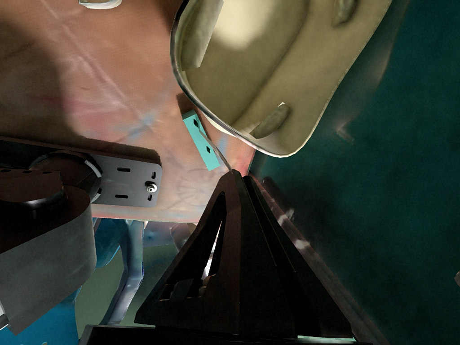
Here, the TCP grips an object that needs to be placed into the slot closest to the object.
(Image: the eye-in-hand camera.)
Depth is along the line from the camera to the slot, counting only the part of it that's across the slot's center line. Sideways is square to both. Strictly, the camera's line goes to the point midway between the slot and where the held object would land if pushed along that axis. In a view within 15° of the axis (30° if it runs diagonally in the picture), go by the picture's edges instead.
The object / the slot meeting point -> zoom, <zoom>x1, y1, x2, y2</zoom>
<zoom>150, 90, 250, 190</zoom>
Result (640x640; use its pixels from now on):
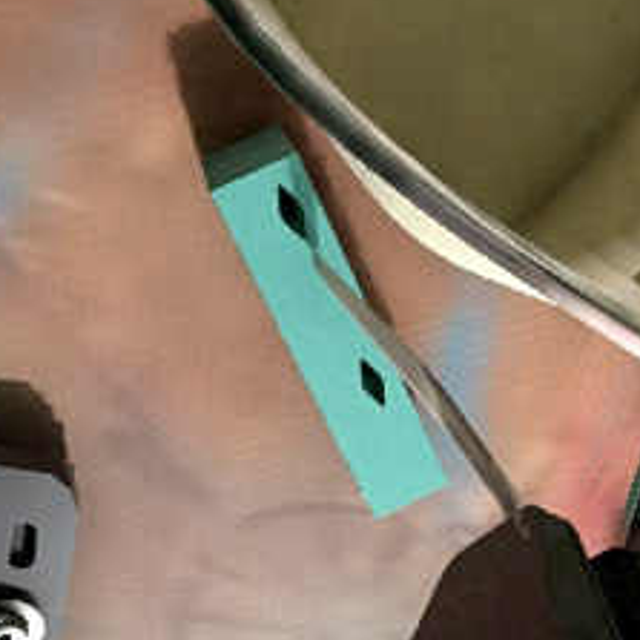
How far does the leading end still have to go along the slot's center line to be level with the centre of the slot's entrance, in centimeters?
Can't tell exactly from nearly end-on: roughly 0.00 to 1.50 cm. A side view would help.
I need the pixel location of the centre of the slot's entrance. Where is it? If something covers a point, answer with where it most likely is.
(291, 213)
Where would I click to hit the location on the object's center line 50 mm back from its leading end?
(365, 326)
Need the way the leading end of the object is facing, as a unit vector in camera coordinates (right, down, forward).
[-0.28, -0.37, 0.89]
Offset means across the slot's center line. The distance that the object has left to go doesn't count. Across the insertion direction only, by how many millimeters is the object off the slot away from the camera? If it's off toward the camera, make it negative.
+9.7 mm
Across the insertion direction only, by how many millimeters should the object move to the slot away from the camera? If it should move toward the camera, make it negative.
-9.7 mm
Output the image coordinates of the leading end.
(318, 265)
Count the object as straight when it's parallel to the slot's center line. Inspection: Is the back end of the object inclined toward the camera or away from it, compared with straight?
The back end is inclined 3° toward the camera.
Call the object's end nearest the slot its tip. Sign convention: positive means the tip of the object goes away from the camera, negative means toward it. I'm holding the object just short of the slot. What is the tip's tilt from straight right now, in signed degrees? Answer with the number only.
3
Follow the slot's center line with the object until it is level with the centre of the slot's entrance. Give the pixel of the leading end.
(315, 259)
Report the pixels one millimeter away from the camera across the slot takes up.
5.5
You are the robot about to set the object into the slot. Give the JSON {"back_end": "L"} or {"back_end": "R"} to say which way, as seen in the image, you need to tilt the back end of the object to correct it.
{"back_end": "L"}
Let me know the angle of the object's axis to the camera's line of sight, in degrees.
13°
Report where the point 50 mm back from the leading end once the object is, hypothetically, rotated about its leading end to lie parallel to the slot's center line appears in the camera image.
(364, 349)
